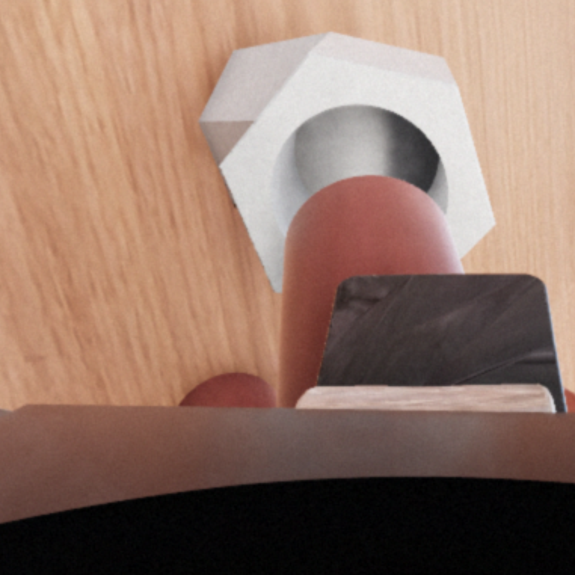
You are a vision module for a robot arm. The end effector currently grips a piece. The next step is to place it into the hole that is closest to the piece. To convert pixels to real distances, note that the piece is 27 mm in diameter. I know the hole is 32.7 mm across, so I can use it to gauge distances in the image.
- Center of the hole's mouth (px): (359, 196)
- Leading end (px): (369, 252)
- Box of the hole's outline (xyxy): [270, 104, 448, 279]
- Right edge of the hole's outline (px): (447, 209)
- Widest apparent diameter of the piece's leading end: 168 px
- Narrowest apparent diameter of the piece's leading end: 145 px
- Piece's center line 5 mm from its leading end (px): (371, 268)
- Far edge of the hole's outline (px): (348, 278)
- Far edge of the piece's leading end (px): (357, 320)
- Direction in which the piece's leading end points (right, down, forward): [-0.10, -0.60, 0.79]
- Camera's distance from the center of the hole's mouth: 13.7 cm
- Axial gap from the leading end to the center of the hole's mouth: 20 mm
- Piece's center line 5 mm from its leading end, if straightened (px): (367, 263)
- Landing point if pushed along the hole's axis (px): (373, 214)
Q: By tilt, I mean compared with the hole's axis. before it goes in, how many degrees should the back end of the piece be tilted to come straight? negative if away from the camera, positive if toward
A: +9°
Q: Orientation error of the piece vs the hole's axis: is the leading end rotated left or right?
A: Left
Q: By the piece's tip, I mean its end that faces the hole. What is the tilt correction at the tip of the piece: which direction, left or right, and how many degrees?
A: Right, 7°
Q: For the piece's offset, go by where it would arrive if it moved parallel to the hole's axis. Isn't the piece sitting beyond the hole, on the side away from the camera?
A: Yes
